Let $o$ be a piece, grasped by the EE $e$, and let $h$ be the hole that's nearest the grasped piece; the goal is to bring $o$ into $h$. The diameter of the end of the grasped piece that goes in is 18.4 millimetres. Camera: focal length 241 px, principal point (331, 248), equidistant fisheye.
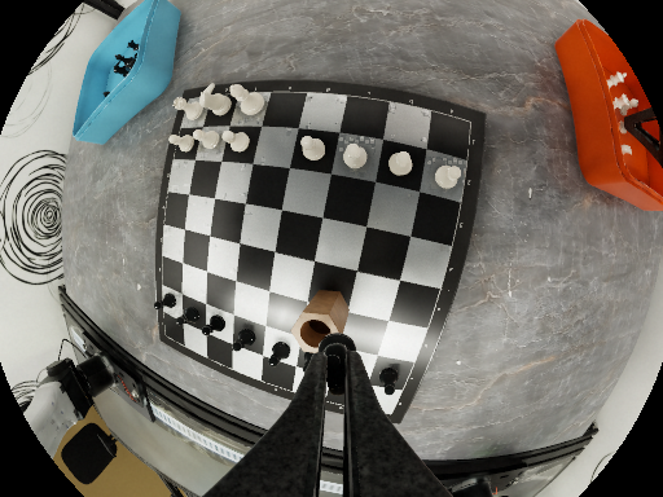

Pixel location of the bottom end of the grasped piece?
(337, 347)

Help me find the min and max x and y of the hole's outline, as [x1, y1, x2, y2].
[300, 319, 331, 347]

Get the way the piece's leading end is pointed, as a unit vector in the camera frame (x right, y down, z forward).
[0.04, -0.14, 0.99]

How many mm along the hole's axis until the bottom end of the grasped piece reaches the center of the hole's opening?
21.1 mm

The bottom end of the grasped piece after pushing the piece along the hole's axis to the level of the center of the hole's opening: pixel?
(342, 328)

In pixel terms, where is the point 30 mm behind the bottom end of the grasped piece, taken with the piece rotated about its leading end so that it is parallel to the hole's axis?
(325, 384)

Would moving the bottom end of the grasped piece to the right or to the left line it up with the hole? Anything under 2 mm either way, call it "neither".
left

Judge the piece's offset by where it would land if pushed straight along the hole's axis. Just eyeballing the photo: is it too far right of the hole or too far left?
It's too far right.

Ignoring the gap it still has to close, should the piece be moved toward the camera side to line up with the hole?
No

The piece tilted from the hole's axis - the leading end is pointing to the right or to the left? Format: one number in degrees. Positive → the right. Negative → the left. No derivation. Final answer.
-7

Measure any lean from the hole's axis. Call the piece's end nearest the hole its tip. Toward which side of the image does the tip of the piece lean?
Left
